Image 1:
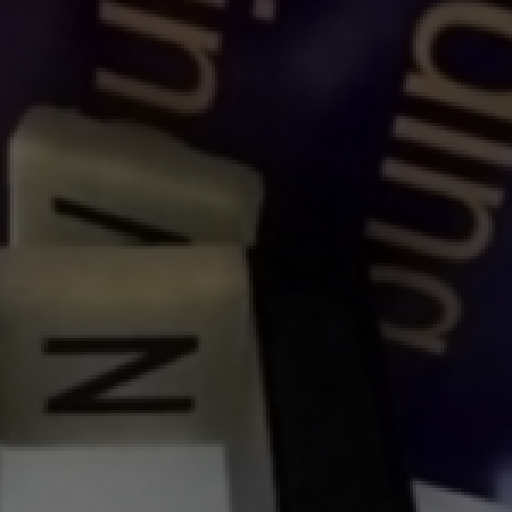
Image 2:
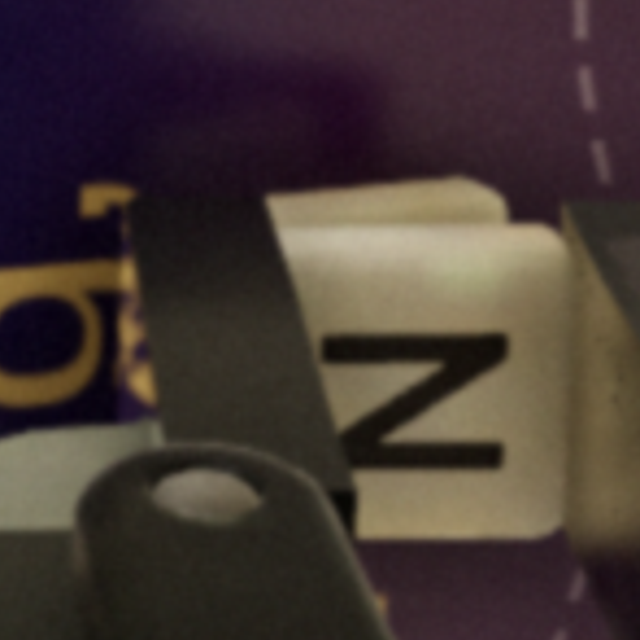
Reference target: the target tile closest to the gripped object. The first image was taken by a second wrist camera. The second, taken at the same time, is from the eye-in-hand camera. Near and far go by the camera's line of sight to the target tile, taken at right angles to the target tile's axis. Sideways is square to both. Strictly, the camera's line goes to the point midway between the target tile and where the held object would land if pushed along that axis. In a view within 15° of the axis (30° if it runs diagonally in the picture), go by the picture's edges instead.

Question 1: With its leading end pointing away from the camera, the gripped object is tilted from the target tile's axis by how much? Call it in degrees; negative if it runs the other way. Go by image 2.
15
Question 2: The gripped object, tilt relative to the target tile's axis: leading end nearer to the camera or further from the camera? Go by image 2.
Further
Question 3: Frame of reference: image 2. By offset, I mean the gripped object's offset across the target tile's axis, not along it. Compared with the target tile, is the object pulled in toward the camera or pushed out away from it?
Pulled in
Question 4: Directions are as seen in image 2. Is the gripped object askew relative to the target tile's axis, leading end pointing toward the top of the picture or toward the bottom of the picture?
Up
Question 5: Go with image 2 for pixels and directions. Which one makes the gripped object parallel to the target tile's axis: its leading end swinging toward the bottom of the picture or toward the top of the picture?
Down
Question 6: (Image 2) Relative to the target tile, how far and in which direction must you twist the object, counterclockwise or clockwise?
Twist it 3° clockwise.
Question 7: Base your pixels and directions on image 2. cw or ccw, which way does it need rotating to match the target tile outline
cw
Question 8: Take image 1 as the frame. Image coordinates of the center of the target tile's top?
(119, 255)
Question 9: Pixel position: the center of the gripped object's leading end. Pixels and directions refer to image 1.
(117, 332)
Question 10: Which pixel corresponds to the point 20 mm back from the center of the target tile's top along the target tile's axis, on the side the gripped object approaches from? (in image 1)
(16, 458)
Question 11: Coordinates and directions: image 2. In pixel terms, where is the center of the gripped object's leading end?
(401, 368)
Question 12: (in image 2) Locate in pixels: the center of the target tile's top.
(379, 350)
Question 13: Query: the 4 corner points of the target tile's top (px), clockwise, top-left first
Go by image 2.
(251, 217), (517, 190), (501, 475), (239, 512)
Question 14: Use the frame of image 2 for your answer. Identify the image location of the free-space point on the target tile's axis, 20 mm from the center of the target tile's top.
(560, 465)
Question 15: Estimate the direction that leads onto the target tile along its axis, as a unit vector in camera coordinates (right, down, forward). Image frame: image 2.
[-0.34, -0.15, 0.93]
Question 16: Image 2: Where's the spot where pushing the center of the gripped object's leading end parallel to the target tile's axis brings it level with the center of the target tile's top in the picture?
(349, 335)
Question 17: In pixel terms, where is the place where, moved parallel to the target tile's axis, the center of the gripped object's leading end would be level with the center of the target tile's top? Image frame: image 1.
(145, 273)
